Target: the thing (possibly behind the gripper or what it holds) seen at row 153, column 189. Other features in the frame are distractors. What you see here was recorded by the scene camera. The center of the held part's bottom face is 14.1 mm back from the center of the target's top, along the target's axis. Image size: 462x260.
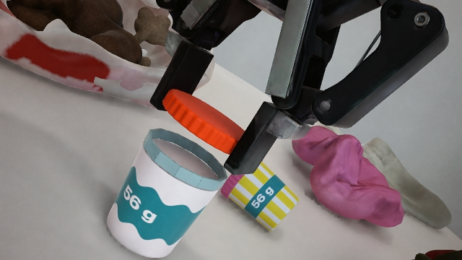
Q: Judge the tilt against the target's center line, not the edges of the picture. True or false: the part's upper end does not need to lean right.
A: true
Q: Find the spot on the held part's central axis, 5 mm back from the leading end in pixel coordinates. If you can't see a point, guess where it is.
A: (211, 121)
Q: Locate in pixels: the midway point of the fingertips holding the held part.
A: (195, 142)
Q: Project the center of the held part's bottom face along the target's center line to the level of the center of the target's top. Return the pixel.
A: (191, 152)
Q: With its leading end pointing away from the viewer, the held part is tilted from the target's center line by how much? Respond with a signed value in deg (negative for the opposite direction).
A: -2.6
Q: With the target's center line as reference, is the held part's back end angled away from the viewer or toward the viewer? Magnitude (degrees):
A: 2.6° away
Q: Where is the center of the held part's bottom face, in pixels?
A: (205, 129)
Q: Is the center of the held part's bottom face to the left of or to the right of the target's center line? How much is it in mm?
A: 1 mm right
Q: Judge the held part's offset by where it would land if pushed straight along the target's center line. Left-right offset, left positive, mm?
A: -1 mm
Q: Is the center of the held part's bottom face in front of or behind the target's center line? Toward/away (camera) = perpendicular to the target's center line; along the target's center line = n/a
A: Behind
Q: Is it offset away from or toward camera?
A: Away
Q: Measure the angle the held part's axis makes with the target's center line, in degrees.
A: 3.2
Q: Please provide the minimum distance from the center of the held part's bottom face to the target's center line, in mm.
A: 4
